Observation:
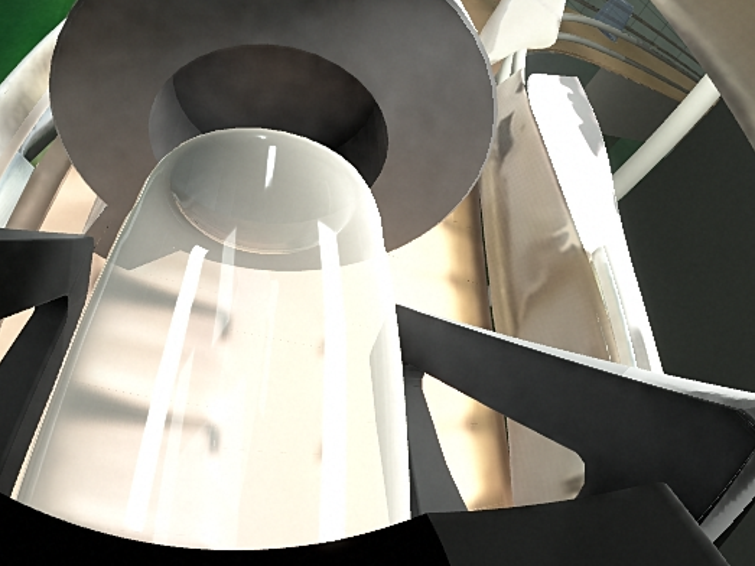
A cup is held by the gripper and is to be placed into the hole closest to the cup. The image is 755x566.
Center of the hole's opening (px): [266, 149]
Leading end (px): [262, 200]
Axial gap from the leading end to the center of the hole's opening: 16 mm
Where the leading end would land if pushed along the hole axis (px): [268, 149]
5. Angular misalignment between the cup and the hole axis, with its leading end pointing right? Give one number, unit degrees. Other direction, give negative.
+1
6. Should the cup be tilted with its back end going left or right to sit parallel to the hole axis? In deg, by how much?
1° right
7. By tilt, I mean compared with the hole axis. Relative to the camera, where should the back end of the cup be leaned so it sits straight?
Toward the camera
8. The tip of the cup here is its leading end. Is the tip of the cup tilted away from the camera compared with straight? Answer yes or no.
no
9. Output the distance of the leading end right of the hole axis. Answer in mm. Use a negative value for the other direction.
0
